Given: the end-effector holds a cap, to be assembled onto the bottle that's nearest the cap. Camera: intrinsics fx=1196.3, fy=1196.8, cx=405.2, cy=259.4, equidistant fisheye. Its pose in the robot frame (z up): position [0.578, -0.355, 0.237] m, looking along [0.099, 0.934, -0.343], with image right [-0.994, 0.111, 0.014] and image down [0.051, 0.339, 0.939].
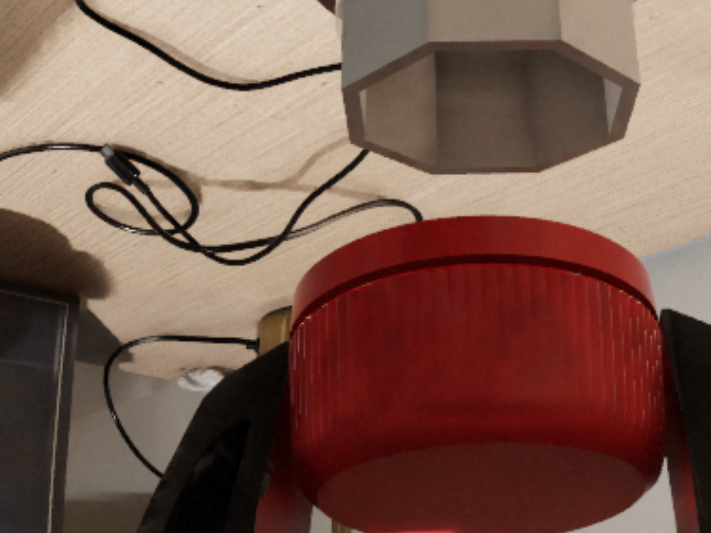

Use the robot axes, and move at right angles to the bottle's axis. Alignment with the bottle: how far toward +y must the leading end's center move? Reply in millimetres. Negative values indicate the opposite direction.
-8.4
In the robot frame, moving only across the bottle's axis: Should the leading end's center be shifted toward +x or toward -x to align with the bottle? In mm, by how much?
-x, 2.4 mm
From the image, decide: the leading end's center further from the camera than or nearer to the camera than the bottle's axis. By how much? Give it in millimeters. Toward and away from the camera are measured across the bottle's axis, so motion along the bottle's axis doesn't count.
further, 8.5 mm
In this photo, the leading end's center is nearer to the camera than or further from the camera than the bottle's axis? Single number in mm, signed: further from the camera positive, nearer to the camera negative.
8.5
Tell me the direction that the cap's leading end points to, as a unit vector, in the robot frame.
[0.02, 0.16, -0.99]
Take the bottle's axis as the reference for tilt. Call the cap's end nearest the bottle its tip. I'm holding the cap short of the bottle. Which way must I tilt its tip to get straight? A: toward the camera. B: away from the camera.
A
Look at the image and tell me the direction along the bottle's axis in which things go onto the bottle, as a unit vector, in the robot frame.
[0.00, 0.00, -1.00]
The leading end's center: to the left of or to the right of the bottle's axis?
left
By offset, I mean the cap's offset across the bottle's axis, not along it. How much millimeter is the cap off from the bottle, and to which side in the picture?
2.1 mm to the left
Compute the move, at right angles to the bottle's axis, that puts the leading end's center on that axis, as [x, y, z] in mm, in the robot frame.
[-2.4, -8.4, 0.0]
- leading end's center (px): x=472, y=308
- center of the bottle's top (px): x=490, y=115
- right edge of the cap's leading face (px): x=652, y=299
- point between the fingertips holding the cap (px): x=480, y=379
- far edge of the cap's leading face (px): x=477, y=380
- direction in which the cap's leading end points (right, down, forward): [-0.02, -0.87, 0.49]
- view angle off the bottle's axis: 63°
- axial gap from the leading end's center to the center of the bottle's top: 14.0 mm
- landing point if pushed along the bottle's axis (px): x=467, y=159
